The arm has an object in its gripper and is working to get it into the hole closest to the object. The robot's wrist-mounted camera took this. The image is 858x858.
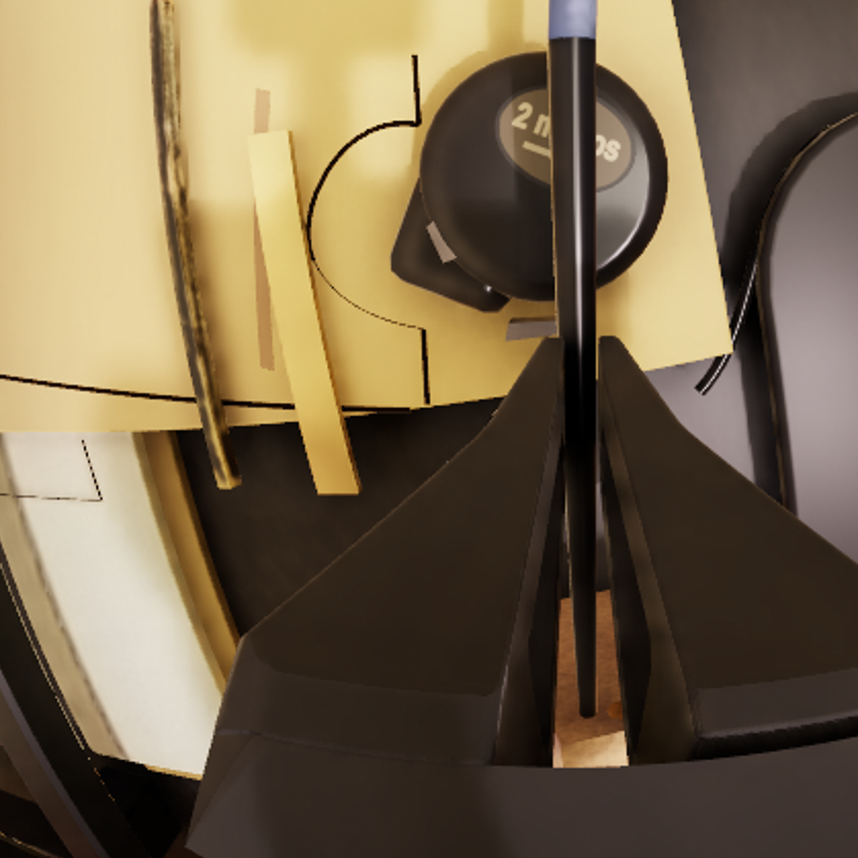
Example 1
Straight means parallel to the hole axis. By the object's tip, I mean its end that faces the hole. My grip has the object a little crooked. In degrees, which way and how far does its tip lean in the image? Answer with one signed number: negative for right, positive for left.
4.1°
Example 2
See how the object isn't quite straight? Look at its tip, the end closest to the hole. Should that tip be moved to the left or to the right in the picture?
Right
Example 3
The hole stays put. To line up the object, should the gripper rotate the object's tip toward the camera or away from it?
Rotate the tip 3.1° toward the camera.
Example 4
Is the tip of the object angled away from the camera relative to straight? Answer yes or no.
yes
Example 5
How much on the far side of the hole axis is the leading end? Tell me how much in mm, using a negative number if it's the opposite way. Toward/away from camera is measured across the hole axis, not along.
-2
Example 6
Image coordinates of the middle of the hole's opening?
[622, 709]
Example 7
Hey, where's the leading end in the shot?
[587, 712]
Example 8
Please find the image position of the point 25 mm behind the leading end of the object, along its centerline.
[585, 618]
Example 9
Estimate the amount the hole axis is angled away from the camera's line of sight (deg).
49.5
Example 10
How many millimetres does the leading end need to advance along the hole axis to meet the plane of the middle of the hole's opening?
2 mm
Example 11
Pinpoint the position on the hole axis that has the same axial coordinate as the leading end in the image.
[622, 702]
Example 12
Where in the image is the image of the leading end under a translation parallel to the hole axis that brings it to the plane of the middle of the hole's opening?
[588, 720]
